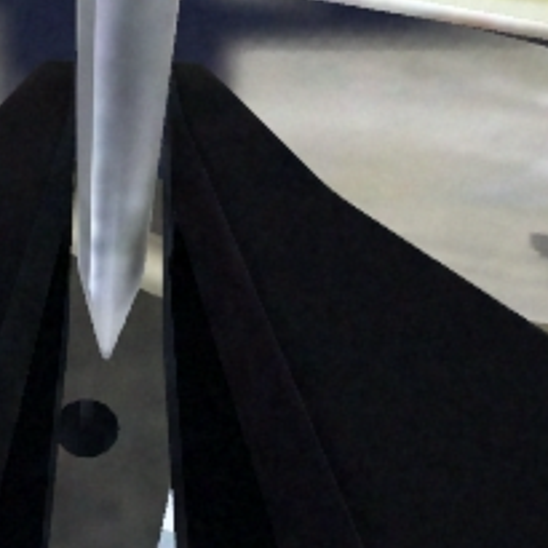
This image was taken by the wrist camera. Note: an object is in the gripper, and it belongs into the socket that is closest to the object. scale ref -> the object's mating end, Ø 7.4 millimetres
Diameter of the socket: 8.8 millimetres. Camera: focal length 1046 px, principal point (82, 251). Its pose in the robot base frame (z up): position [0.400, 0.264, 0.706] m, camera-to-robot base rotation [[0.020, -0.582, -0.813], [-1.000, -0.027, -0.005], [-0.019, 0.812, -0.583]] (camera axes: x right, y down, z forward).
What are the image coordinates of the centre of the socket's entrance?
(86, 427)
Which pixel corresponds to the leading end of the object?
(105, 355)
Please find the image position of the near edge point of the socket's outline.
(84, 458)
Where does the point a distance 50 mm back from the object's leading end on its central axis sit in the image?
(123, 70)
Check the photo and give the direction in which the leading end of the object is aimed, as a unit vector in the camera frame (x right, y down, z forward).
[-0.01, 0.57, 0.82]
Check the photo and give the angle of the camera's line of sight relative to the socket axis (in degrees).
26 deg
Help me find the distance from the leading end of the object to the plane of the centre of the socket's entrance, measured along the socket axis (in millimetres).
14.7 mm
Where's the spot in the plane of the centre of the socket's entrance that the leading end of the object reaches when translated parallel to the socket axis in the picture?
(101, 410)
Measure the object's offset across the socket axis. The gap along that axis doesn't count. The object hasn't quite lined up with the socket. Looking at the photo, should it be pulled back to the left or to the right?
It should be pulled back to the left.
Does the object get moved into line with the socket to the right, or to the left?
left
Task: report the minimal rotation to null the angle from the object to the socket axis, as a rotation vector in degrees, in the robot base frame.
[0, 1, 0]
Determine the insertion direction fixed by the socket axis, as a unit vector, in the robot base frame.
[-1.00, 0.00, 0.00]
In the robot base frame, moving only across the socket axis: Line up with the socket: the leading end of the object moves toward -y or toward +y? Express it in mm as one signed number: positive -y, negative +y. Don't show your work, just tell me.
-2.0
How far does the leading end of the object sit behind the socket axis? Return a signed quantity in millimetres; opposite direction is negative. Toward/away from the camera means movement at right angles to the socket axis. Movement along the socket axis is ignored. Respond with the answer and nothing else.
+2.8
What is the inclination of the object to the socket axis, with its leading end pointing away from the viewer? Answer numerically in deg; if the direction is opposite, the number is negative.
+1
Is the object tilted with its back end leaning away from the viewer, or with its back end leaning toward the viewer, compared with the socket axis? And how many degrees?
toward, 1 deg
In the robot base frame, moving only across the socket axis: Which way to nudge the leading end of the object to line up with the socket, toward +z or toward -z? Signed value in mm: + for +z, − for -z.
+2.7
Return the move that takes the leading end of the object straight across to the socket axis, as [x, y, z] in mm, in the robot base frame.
[0.0, 2.0, 2.7]
